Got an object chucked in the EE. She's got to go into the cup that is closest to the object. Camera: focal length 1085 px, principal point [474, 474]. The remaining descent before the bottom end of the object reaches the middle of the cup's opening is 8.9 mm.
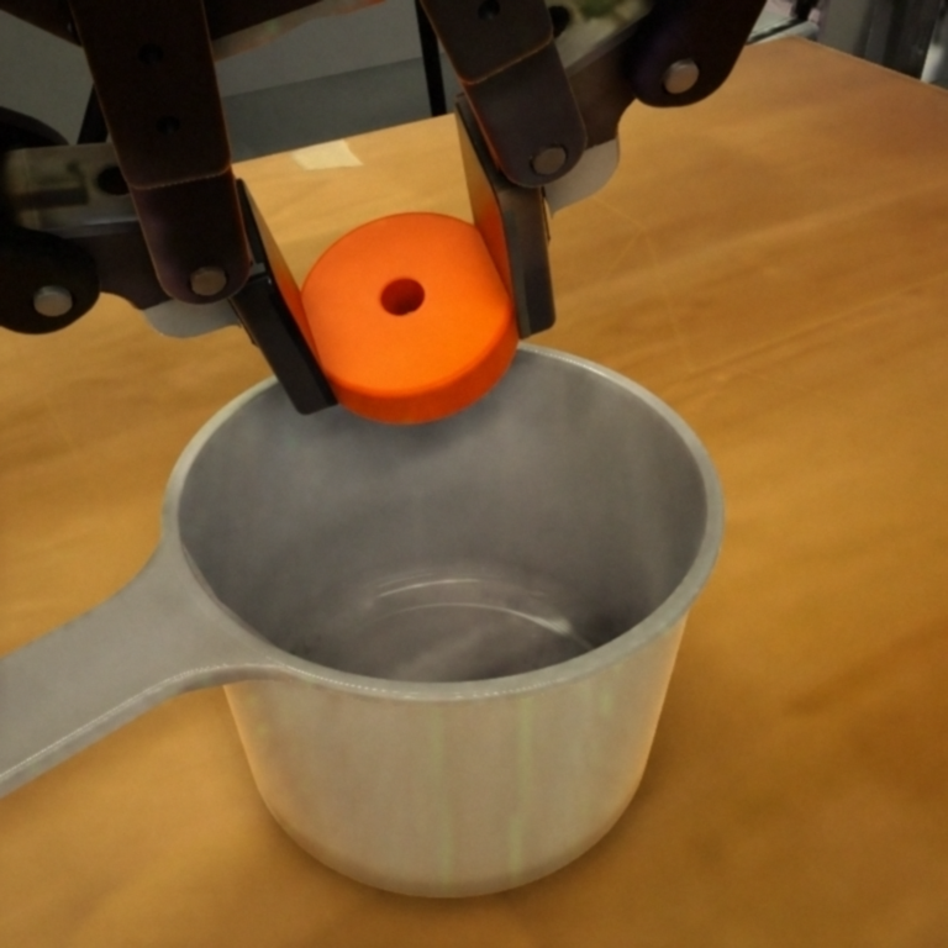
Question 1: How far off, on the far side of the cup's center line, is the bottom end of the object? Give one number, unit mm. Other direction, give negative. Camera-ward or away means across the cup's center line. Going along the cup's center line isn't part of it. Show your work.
Lower end at [415, 332], cup at [443, 480]
Gap along the axis ≈ 8.9 mm
Pushed straight in, it lands at [417, 375]
Its miss has a component of 105.3 px away from the camera
Scale that way ≈ 3.53 px/mm
Offset = 105.3 / 3.53 = 29.8 mm
So: +29.8
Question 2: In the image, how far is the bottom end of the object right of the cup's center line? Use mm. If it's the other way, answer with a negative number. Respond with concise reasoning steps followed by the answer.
Lower end at [415, 332], cup at [443, 480]
Gap along the axis ≈ 8.9 mm
Pushed straight in, it lands at [417, 375]
Its miss has a component of 23.3 px left
Scale that way ≈ 5.99 px/mm
Offset = 23.3 / 5.99 = 3.9 mm
So: -3.9
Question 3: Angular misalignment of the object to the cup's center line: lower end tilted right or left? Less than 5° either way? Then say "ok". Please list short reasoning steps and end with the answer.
Lower end at [415, 332]
10 mm back along its center line: [403, 298]
If it were straight, that would be at [413, 280]
The difference has a component of 9.8 px left
At about 6.05 px/mm, that's 9.8 / 6.05 = 1.6 mm
Its top leans asin(1.6 / 10) = 9° that way, so its lower end points right
So: right
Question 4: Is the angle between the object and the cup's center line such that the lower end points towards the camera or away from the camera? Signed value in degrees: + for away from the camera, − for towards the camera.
+25
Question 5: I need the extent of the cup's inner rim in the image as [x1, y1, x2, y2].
[178, 342, 704, 680]
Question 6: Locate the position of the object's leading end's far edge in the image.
[405, 247]
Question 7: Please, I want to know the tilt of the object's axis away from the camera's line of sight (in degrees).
35°
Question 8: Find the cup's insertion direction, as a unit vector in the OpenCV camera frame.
[0.00, 0.78, 0.63]
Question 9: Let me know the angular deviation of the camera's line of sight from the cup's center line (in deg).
51°
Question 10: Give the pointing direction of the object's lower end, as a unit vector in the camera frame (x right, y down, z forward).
[0.14, 0.44, 0.89]
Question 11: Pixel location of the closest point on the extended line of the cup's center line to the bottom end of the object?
[442, 434]
